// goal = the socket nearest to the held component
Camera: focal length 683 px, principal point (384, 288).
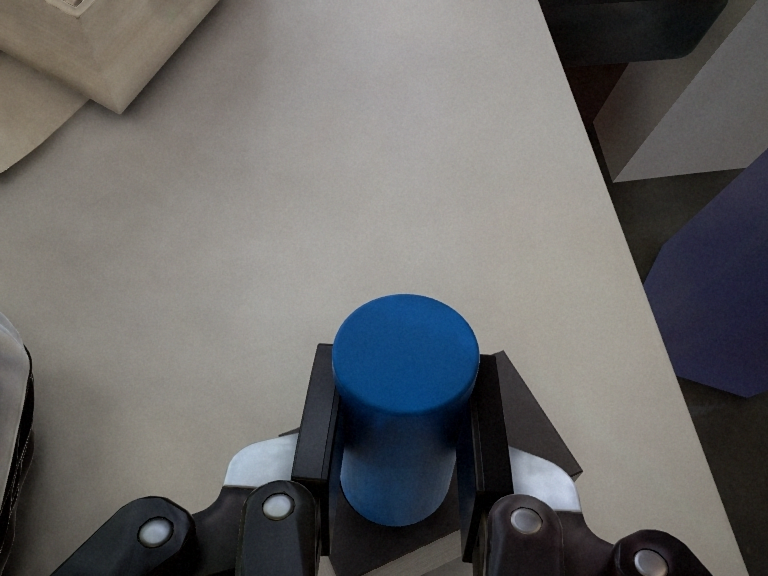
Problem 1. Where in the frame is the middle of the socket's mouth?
(393, 472)
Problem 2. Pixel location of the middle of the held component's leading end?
(395, 473)
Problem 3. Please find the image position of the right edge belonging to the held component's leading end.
(449, 487)
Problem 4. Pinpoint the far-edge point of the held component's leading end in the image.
(408, 425)
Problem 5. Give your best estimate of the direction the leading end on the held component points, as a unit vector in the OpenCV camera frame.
[-0.02, 0.62, 0.78]
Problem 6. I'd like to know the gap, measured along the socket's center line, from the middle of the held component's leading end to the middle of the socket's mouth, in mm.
9 mm
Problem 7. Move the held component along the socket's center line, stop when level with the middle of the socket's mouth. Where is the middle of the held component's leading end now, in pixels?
(391, 486)
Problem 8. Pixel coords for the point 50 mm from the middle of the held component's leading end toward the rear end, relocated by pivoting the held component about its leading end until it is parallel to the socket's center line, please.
(421, 378)
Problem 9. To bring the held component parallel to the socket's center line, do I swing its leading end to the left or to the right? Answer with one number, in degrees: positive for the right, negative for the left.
-4
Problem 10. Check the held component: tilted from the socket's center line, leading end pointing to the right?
Yes
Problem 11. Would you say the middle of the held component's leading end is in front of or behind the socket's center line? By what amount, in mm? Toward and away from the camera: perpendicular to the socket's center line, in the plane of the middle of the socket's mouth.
In front, 4 mm
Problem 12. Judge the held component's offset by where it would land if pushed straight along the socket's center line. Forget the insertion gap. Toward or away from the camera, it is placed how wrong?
Too much toward the camera
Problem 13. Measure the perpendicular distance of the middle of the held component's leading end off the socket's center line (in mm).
4 mm
